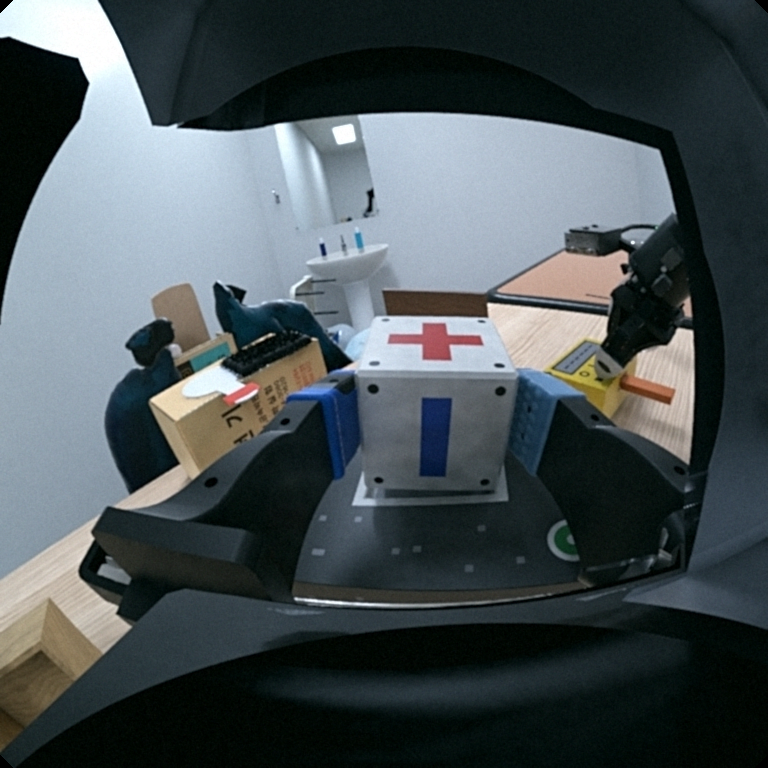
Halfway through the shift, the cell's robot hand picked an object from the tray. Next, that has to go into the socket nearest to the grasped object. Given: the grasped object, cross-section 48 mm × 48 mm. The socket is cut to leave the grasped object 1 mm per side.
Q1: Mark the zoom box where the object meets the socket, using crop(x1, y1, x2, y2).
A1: crop(310, 300, 580, 570)
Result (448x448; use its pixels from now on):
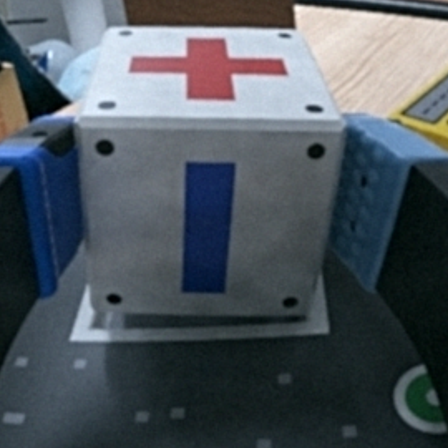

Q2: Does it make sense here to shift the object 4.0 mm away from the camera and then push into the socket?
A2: No. Swing the object's back end 9° left and 2° away from the camera, pivoting on its lower end. Turn it 4° clockwise, as seen from its back end. Then make that move, and slide it straight in.

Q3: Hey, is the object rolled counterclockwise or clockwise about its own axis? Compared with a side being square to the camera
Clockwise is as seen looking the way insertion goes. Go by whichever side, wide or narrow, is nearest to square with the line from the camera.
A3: counterclockwise

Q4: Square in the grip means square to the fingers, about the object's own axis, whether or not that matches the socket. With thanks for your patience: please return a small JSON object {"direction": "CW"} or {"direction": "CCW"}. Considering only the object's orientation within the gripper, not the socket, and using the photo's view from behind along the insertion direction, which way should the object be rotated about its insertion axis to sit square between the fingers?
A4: {"direction": "CCW"}

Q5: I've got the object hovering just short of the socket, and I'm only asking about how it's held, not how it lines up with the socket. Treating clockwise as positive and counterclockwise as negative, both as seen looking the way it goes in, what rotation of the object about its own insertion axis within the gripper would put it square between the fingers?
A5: -3°

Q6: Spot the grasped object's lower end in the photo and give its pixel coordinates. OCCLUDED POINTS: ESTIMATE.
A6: [200, 247]

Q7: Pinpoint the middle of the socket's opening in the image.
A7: [204, 256]

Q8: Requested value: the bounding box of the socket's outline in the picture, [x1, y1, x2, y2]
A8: [90, 194, 309, 328]

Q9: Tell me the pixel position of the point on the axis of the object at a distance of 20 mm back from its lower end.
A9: [204, 180]

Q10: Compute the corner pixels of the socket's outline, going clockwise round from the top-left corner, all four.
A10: [124, 205], [295, 194], [309, 320], [90, 328]

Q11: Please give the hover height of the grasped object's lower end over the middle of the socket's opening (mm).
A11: 6.0 mm

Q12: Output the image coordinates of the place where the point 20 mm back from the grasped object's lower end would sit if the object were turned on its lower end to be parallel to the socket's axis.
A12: [190, 179]

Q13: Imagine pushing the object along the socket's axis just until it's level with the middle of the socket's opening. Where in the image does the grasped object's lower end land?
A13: [203, 266]
